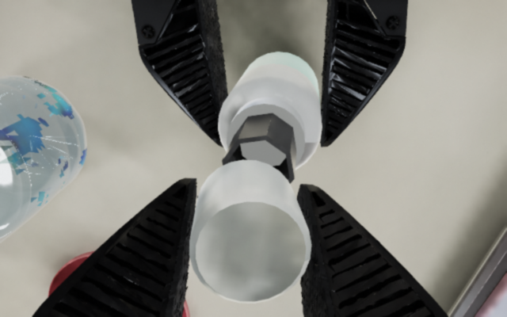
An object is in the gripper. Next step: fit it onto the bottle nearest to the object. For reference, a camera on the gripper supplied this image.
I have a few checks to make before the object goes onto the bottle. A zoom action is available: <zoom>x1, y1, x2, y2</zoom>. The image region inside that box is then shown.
<zoom>130, 100, 320, 290</zoom>
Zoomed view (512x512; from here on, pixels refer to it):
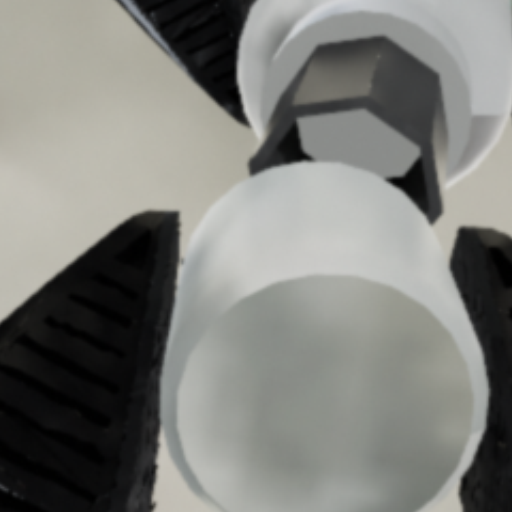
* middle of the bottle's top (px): (344, 187)
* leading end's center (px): (313, 288)
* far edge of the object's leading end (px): (284, 407)
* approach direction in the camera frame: [0.11, -0.36, 0.93]
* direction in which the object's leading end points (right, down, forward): [-0.05, -0.28, 0.96]
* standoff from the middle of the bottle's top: 12.5 mm
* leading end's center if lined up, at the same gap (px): (331, 235)
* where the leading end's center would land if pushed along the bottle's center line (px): (328, 237)

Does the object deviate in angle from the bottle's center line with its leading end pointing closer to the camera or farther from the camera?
farther

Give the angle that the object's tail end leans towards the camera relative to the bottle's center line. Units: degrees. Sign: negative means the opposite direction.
+7

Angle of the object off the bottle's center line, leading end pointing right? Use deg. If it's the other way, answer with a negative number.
-8

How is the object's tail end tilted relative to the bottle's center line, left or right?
right

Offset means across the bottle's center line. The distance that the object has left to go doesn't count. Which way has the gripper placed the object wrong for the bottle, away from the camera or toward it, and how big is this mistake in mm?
Away from the camera, 6.3 mm.

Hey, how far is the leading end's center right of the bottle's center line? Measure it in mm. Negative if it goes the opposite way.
-0.3
